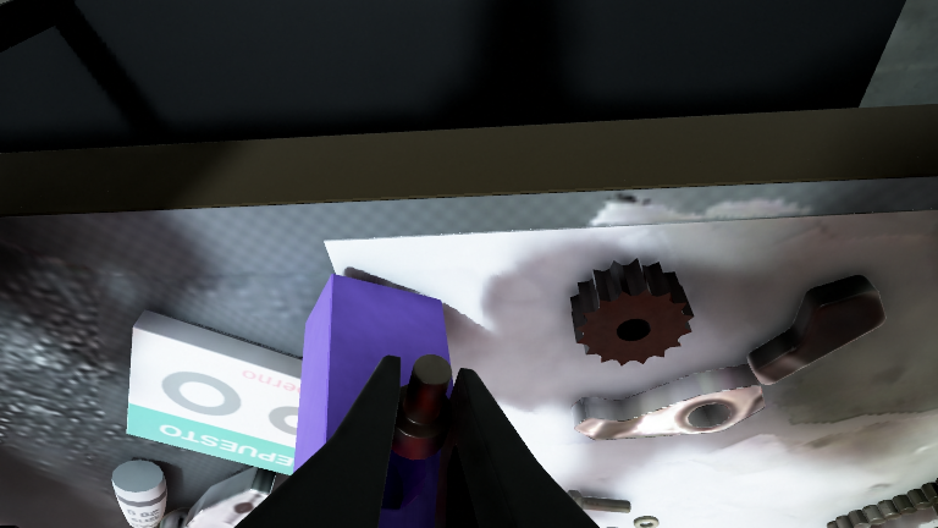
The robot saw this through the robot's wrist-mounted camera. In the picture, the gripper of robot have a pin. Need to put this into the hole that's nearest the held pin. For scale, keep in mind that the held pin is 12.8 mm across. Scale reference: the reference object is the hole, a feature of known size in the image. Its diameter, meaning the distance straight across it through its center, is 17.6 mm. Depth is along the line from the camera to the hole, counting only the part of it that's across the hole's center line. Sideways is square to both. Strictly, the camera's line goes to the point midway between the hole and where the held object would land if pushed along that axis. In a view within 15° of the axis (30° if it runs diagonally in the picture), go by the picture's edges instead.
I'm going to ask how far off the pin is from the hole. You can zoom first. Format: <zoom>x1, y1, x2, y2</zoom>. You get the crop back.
<zoom>260, 258, 530, 528</zoom>
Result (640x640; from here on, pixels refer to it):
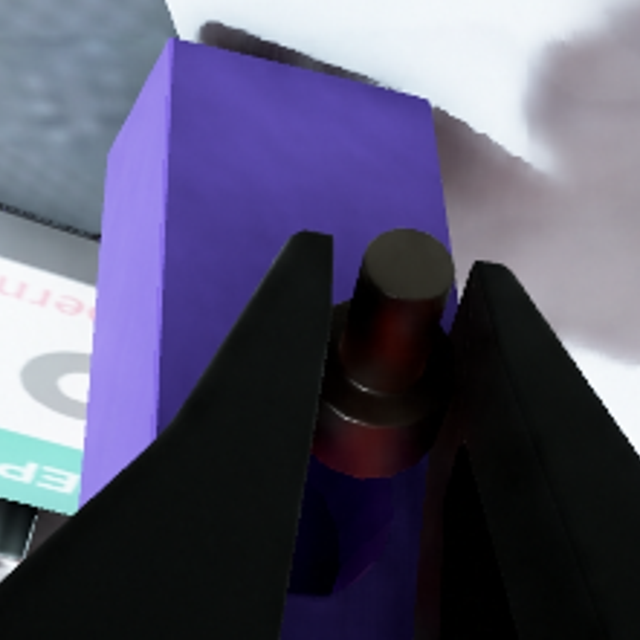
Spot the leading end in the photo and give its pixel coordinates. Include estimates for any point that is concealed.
[366, 410]
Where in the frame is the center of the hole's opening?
[303, 493]
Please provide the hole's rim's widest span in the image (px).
201
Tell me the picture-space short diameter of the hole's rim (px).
176
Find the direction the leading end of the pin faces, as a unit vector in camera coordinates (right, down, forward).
[-0.23, 0.77, 0.60]
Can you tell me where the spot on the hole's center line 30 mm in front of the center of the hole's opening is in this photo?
[460, 328]
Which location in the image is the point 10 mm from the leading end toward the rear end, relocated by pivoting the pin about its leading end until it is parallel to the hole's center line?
[419, 354]
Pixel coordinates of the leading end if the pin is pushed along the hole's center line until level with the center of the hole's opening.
[306, 474]
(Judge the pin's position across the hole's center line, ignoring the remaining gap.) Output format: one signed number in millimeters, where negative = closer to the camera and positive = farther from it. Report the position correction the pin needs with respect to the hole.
-2
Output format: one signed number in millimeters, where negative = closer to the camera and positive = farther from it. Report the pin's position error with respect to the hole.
2
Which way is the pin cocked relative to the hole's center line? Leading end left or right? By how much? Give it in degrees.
15° right
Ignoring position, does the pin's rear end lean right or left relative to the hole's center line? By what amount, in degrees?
15° left
